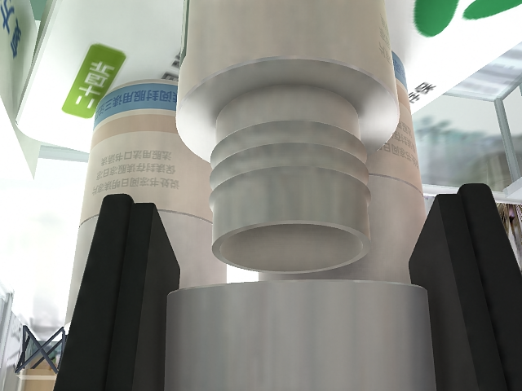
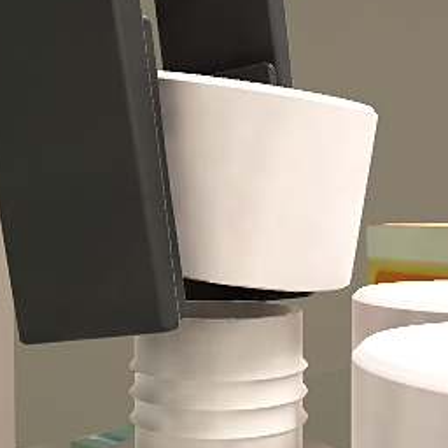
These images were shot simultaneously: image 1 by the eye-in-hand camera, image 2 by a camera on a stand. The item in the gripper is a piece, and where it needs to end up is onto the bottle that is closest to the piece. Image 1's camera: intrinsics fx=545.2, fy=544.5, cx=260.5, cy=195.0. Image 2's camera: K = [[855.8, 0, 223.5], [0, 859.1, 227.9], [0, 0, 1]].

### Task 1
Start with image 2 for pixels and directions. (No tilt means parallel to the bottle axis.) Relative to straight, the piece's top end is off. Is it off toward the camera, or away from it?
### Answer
toward
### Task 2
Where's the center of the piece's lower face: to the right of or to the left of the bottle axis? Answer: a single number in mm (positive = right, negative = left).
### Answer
0.4
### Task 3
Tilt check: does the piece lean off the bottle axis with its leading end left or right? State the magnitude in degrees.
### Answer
8.8° left
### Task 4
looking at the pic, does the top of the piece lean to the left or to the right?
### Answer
right
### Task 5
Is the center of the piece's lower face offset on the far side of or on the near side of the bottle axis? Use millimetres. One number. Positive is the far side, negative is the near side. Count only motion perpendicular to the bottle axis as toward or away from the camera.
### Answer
0.3
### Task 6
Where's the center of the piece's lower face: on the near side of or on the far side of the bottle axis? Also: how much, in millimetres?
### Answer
0.3 mm to the far side
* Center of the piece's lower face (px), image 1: x=295, y=293
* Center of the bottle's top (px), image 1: x=291, y=250
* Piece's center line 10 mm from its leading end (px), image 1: x=297, y=359
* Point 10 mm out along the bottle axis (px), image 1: x=293, y=310
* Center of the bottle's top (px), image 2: x=218, y=309
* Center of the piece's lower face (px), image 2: x=220, y=262
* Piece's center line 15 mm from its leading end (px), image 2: x=234, y=166
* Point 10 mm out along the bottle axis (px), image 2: x=217, y=244
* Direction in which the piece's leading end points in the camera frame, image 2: [-0.15, 0.98, 0.10]
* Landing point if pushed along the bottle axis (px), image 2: x=220, y=308
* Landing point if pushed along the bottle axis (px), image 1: x=293, y=250
